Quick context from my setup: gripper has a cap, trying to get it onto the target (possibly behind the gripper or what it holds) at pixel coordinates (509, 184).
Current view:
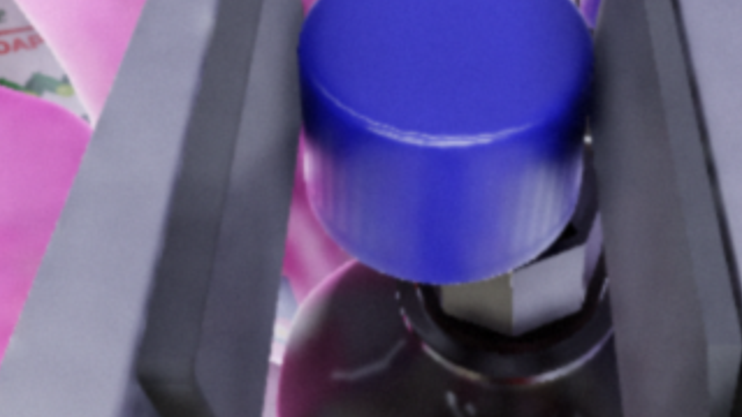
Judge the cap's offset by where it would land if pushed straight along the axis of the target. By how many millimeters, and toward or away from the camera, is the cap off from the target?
5.3 mm toward the camera.
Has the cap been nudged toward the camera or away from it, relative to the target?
Toward it
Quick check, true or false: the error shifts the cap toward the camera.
True
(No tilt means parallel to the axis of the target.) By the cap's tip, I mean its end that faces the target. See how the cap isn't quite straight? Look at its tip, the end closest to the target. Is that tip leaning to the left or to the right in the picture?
Left
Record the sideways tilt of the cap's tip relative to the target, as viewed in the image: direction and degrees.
Left, 5°
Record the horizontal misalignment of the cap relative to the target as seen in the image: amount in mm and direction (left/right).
7.1 mm left
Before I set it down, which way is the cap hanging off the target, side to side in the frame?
Left
